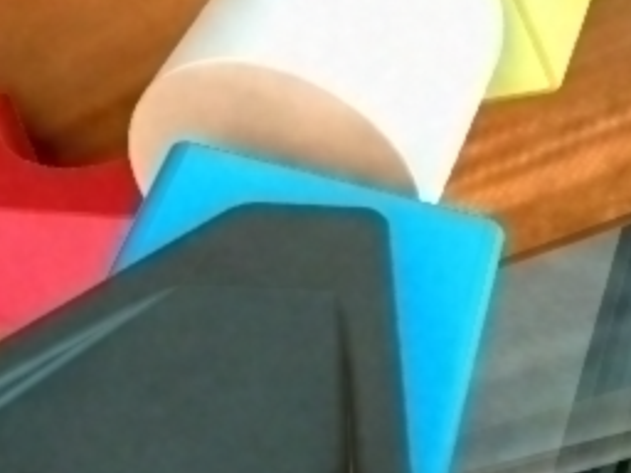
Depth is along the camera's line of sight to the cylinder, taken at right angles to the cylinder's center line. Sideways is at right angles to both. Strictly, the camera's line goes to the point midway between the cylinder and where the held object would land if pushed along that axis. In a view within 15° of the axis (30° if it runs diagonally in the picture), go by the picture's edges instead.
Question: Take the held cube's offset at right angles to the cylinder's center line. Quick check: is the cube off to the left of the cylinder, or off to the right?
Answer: It's off to the right.

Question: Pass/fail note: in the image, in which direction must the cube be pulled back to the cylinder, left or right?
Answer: Left

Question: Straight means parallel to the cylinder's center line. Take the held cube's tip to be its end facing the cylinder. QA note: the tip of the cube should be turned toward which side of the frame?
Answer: Right

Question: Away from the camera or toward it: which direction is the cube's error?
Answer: Away from the camera.
